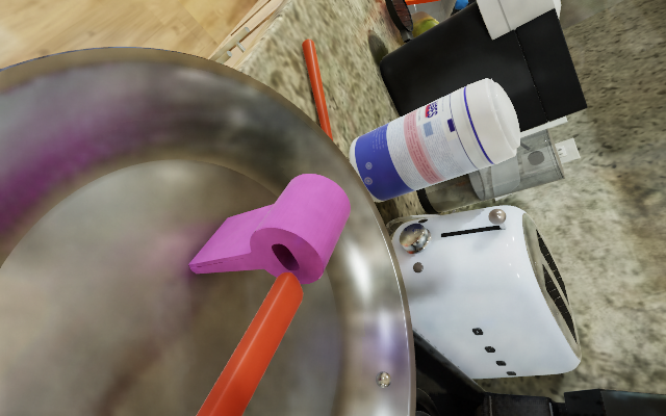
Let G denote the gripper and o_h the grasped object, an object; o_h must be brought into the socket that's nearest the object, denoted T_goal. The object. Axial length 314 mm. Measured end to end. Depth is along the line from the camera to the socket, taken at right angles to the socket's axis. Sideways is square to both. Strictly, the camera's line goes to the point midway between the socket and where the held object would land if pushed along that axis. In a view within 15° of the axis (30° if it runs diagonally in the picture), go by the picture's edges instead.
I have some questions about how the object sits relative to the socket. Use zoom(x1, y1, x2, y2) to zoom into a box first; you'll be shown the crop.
zoom(160, 180, 360, 380)
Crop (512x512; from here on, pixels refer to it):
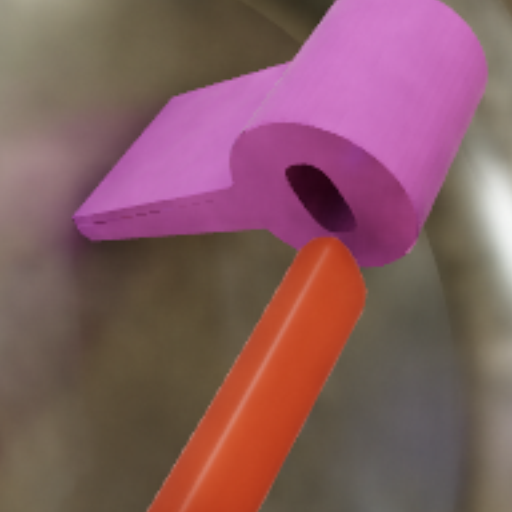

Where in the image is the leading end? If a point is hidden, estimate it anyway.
(344, 257)

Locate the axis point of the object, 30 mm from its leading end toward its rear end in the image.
(271, 389)

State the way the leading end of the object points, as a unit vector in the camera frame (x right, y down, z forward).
[0.30, -0.54, 0.79]

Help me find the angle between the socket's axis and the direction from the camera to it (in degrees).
55 degrees

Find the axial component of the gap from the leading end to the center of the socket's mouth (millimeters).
7 mm

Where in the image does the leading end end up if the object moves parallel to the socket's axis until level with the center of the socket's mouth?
(359, 228)

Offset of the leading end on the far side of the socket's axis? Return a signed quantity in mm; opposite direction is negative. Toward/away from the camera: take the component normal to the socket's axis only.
2

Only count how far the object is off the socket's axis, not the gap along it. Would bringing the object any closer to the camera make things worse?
No

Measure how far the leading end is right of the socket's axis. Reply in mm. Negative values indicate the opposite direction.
9

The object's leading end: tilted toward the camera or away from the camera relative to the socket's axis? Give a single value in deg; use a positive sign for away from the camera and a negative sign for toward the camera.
6

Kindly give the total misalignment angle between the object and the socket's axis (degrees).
6 degrees
